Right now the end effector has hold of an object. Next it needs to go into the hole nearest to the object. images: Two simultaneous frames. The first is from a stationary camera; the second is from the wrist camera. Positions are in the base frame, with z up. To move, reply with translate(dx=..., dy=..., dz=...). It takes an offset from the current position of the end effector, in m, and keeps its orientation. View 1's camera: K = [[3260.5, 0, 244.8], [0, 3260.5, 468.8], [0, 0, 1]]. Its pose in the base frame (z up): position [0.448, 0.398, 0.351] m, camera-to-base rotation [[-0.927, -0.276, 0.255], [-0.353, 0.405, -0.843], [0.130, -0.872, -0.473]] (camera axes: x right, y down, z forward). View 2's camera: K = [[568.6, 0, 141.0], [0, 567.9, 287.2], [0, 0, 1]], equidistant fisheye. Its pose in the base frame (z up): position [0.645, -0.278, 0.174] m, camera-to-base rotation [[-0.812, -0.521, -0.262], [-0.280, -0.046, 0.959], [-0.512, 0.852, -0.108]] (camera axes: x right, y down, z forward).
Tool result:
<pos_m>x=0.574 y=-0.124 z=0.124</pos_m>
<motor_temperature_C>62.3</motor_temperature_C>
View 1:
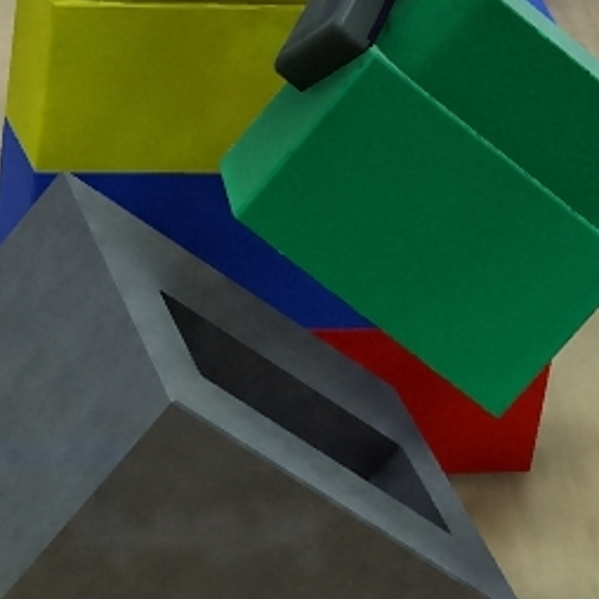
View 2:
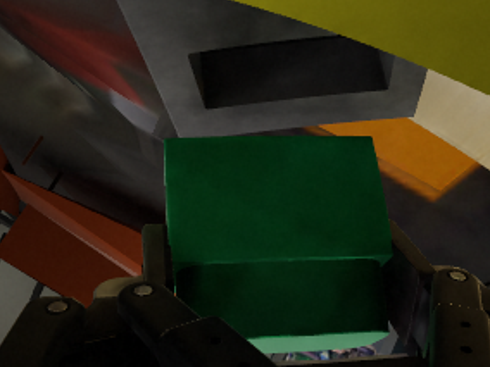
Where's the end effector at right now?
x=0.574 y=-0.124 z=0.124
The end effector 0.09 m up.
translate(dx=0.000, dy=0.000, dz=0.090)
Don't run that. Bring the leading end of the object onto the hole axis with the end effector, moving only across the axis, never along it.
translate(dx=-0.005, dy=-0.014, dz=-0.007)
